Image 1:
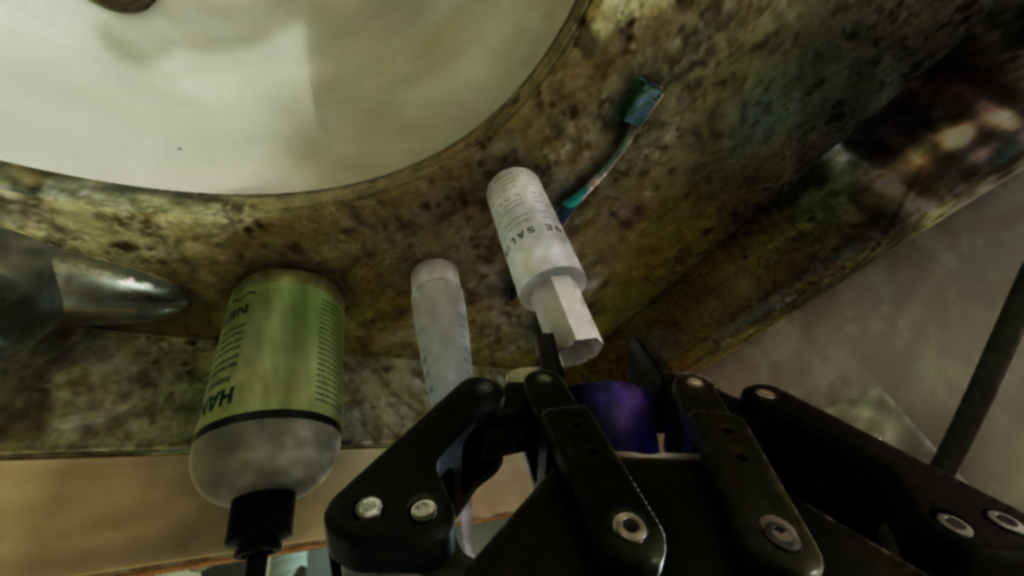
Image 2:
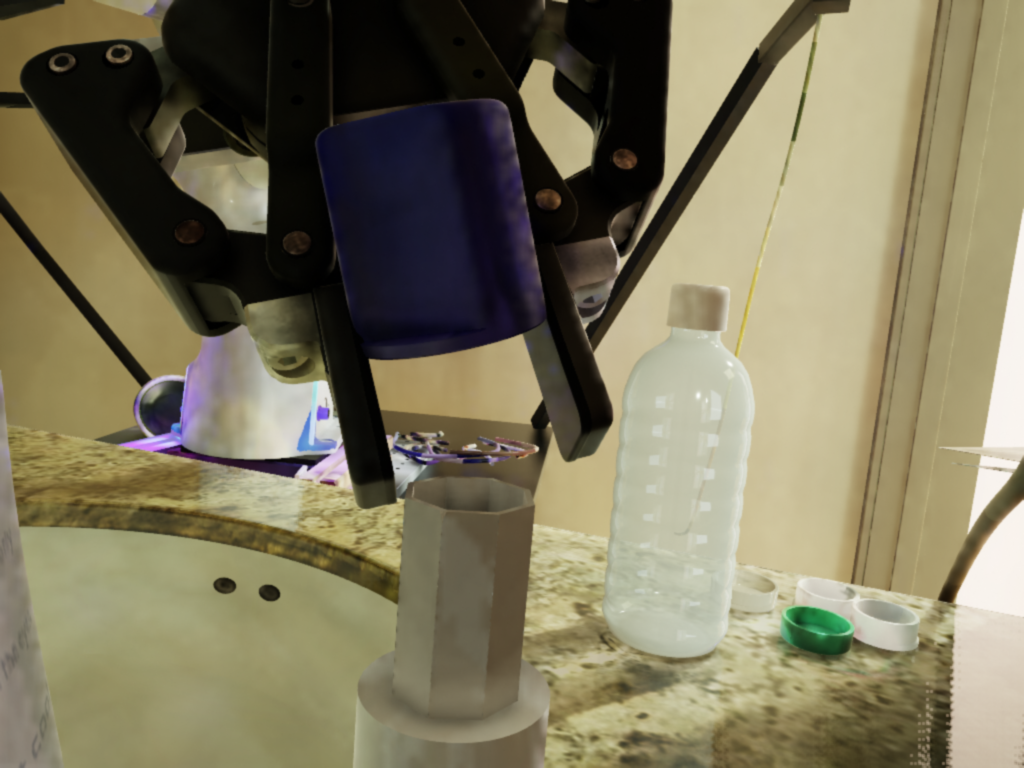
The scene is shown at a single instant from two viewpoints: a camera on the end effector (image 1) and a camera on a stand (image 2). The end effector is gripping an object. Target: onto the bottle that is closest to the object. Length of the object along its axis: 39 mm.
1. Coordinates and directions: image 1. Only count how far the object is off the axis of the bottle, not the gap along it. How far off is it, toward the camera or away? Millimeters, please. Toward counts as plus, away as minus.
+12.4 mm
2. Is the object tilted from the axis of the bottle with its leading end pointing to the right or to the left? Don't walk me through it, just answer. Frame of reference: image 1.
Right
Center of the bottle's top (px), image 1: (578, 353)
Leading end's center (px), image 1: (600, 399)
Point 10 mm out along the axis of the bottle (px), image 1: (586, 373)
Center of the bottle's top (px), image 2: (470, 493)
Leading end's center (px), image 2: (453, 333)
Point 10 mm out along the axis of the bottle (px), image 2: (474, 437)
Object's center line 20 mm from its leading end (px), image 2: (431, 224)
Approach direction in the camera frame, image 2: [-0.08, 0.99, 0.14]
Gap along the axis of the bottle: 26.7 mm
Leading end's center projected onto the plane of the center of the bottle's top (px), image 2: (443, 474)
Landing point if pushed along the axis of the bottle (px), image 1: (576, 339)
